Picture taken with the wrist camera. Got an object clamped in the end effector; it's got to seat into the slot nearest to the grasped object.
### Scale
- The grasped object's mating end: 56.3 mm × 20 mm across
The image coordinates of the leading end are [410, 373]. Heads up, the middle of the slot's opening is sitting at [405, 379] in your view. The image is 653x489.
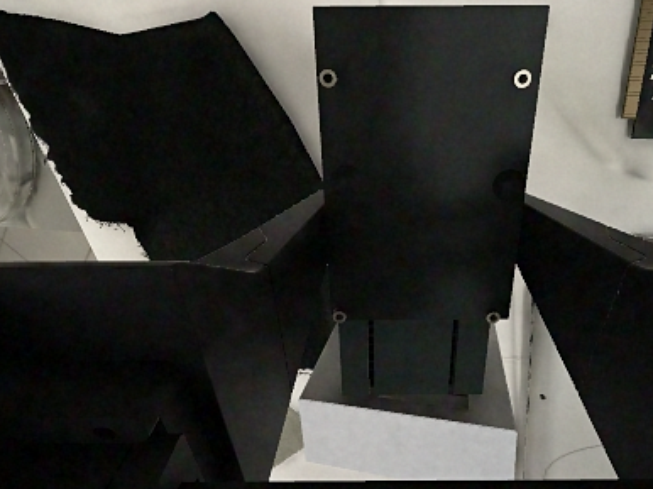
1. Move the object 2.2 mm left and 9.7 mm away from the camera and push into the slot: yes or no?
No. Swing the object's rear end 2.3 deg left and 3.7 deg away from the camera, pivoting on its leading end. Roll it 11.6 deg clockwise, as seen from its rear end. Then make that move, and guide it straight in.
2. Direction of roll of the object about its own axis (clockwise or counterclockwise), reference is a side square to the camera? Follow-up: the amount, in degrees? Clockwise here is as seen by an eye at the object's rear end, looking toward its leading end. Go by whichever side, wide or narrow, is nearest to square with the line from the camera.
counterclockwise, 6.5 deg
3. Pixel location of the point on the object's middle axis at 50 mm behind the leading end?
[412, 272]
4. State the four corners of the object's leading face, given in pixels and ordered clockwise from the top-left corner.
[346, 355], [469, 354], [482, 394], [342, 395]
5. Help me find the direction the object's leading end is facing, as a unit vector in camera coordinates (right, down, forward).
[0.01, 0.95, 0.30]
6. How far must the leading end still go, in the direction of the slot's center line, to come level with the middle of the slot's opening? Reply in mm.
12.5 mm
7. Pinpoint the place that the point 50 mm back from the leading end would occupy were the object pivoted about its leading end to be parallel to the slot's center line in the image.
[407, 267]
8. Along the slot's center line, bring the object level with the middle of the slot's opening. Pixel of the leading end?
[410, 397]
